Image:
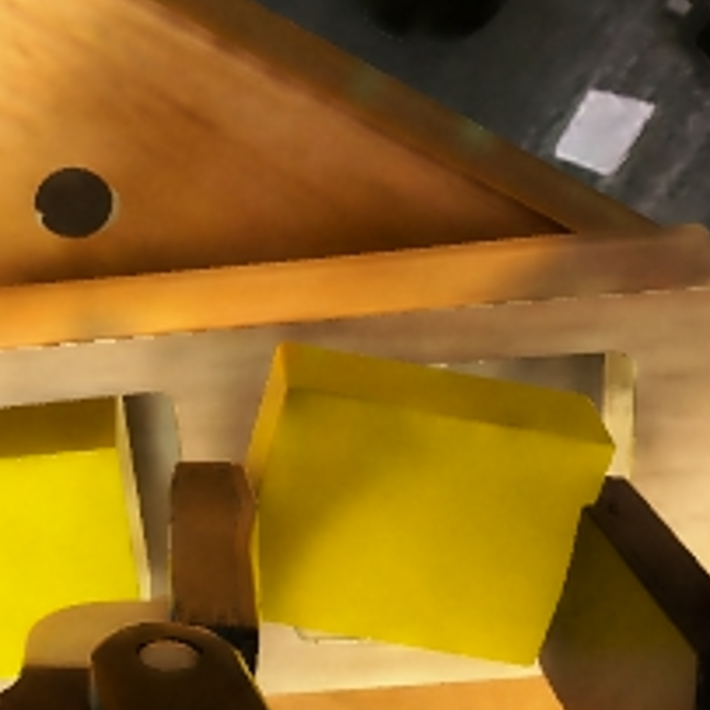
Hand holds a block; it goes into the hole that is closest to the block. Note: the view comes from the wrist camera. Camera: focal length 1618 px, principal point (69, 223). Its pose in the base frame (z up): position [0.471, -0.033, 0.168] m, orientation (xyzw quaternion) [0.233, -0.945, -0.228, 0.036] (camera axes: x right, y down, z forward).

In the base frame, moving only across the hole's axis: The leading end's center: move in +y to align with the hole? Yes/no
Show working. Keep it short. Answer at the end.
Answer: Move right ≈ 5.1 mm, along [-0.71, -0.71, 0.00]
Move away from the camera ≈ 17.8 mm, along [-0.71, 0.71, 0.00]
y: 5.1 × -0.71 + 17.8 × 0.71 = 9.0 mm
Final answer: yes

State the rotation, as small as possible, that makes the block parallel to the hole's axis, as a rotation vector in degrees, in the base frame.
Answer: [-5, -2, 0]

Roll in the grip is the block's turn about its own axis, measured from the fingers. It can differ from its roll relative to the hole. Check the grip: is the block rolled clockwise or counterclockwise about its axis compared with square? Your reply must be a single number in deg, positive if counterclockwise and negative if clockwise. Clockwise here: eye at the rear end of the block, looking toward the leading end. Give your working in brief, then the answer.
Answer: Across its leading end, its midline runs from (244, 450) to (551, 504)
Square in the fingers, that would run from (241, 472) to (556, 483)
So it's rolled about 9° clockwise
Final answer: -9

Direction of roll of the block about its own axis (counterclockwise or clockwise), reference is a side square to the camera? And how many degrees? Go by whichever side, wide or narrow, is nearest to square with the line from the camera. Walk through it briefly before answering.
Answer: Across its leading end, its midline runs from (244, 450) to (551, 504)
Square to the camera, that would run from (247, 519) to (554, 435)
So it's rolled about 29° clockwise
Final answer: clockwise, 29°

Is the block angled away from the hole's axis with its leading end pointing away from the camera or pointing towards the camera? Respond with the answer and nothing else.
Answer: away

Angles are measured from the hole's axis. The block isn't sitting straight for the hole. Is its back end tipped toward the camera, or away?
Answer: Toward

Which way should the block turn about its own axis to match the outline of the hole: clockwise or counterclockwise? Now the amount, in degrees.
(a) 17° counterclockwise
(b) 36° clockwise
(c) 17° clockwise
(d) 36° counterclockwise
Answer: a

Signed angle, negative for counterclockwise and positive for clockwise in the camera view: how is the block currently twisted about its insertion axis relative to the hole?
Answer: 17°

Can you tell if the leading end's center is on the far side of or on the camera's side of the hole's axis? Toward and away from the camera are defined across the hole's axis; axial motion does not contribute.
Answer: camera's side

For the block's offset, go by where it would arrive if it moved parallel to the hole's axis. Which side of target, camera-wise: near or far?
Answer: Near.
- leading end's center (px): (398, 477)
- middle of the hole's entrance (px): (455, 503)
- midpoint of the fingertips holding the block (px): (389, 542)
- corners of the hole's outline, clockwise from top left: (272, 377), (634, 346), (625, 621), (295, 645)
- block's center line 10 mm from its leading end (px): (414, 530)
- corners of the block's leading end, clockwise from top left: (273, 336), (589, 393), (516, 610), (217, 558)
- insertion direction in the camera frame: [0.04, -0.45, 0.89]
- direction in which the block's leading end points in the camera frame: [0.03, -0.36, 0.93]
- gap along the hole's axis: 16.9 mm
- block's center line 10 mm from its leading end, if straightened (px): (413, 538)
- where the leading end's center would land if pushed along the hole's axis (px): (377, 389)
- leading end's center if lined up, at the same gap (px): (483, 599)
